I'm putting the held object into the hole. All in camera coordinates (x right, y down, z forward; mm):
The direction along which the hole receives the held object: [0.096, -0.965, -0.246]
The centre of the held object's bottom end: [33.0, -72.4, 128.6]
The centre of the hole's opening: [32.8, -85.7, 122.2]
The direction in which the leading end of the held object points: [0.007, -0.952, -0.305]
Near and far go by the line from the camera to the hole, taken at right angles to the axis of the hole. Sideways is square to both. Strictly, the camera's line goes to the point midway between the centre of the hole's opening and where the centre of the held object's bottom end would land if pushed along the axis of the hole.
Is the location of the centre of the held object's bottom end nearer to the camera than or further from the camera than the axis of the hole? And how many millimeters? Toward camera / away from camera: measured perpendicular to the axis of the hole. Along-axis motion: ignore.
Further, 3 mm
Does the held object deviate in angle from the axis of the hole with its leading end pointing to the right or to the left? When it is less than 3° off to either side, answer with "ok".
Left
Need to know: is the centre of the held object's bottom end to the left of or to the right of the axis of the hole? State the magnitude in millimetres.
Right, 1 mm
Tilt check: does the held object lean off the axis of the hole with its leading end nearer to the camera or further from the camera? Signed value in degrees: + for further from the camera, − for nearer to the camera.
-4
